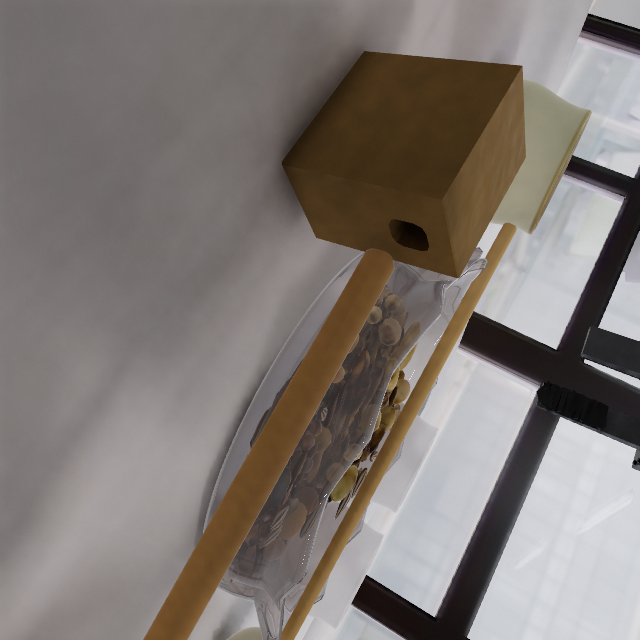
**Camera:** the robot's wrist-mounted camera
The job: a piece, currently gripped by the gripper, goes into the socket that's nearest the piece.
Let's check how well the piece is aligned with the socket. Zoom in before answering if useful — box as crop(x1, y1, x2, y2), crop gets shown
crop(260, 130, 500, 370)
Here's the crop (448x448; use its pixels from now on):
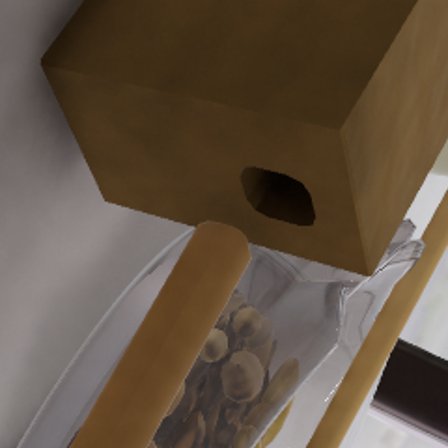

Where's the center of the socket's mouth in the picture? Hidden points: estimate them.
(277, 196)

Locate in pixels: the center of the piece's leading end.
(228, 236)

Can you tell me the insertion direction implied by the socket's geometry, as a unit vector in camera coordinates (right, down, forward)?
[0.50, -0.79, 0.34]

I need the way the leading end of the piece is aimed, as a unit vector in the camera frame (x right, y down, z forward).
[0.48, -0.82, 0.31]

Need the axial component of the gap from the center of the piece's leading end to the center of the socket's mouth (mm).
10 mm

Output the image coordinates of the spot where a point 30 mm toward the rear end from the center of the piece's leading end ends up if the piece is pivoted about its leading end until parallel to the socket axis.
(106, 432)

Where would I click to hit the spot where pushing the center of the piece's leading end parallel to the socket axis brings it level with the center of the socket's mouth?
(263, 179)

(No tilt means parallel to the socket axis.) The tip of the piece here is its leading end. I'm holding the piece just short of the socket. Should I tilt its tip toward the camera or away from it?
Away from the camera.

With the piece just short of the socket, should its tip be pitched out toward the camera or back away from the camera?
Back away from the camera

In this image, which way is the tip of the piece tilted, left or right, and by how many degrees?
Left, 2 degrees

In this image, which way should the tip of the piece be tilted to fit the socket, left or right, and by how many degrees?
Right, 2 degrees

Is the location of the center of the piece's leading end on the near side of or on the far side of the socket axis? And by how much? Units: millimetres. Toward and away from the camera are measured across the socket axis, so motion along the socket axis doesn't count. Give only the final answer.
near side, 2 mm

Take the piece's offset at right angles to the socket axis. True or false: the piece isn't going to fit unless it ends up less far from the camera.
False
